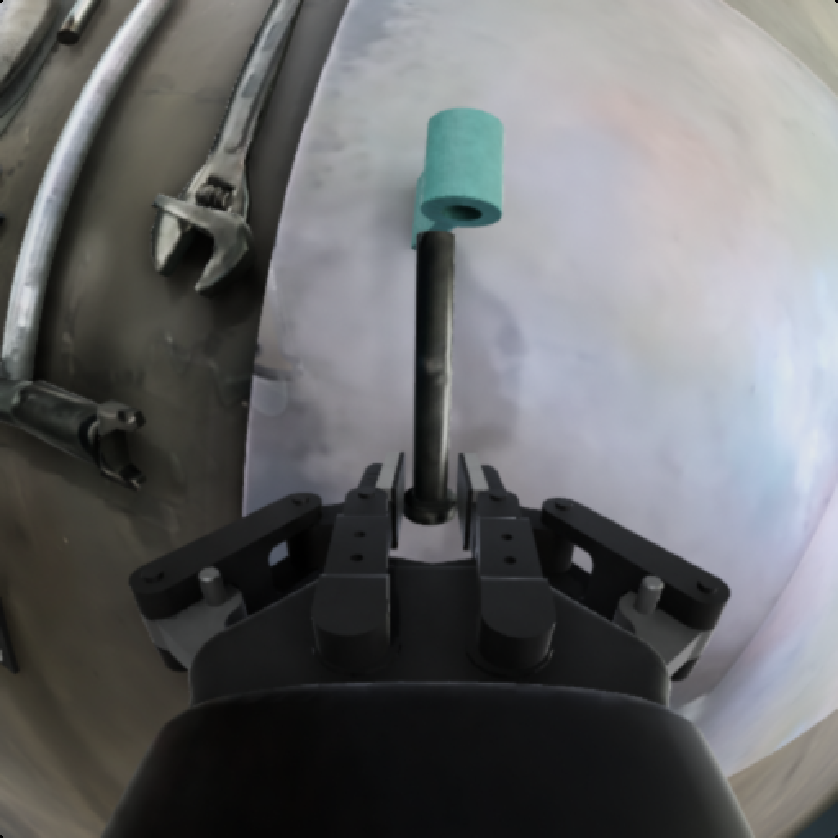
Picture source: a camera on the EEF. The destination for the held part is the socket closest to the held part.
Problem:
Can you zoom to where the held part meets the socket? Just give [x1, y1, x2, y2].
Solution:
[320, 130, 550, 360]
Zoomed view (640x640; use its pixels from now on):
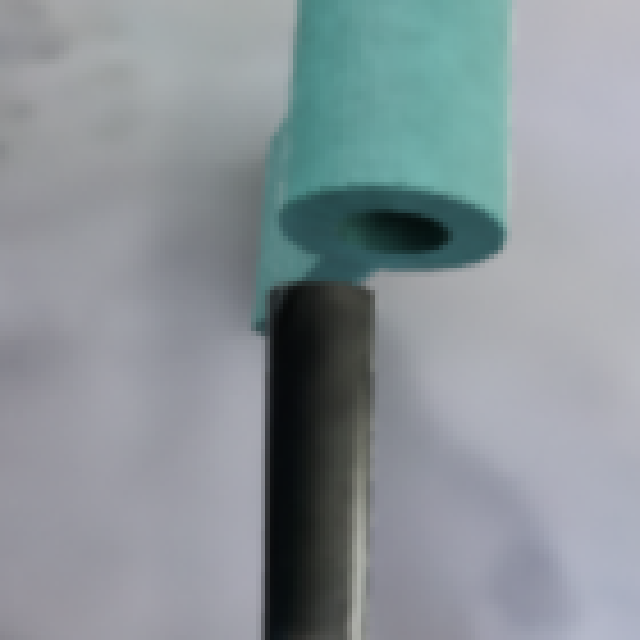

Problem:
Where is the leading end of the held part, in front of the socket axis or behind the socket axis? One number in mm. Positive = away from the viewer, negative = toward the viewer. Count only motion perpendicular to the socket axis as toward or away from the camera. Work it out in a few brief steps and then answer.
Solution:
Leading end at (321, 289), socket at (392, 233)
Gap along the axis ≈ 10.9 mm
Pushed straight in, it lands at (327, 211)
Its miss has a component of 16.4 px toward the viewer
Scale that way ≈ 2.89 px/mm
Offset = 16.4 / 2.89 = 5.7 mm
Answer: -5.7

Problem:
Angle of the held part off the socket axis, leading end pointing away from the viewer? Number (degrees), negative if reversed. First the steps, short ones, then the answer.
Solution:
If it were straight, the held part would be seen about 71° from end-on
It's seen about 81° from end-on
Its tail end leans 81 - 71 = 10° away from the viewer, so its leading end points toward the viewer
Answer: -10

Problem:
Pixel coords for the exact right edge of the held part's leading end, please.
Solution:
(375, 290)

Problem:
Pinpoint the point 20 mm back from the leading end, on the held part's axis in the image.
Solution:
(318, 445)

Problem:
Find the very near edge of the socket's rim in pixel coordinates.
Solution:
(395, 211)

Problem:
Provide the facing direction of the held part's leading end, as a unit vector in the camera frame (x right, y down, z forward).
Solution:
[0.01, -0.96, -0.29]

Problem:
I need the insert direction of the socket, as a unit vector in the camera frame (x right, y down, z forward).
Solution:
[0.07, -0.99, -0.12]

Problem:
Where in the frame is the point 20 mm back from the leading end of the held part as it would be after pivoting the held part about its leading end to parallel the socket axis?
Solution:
(309, 441)
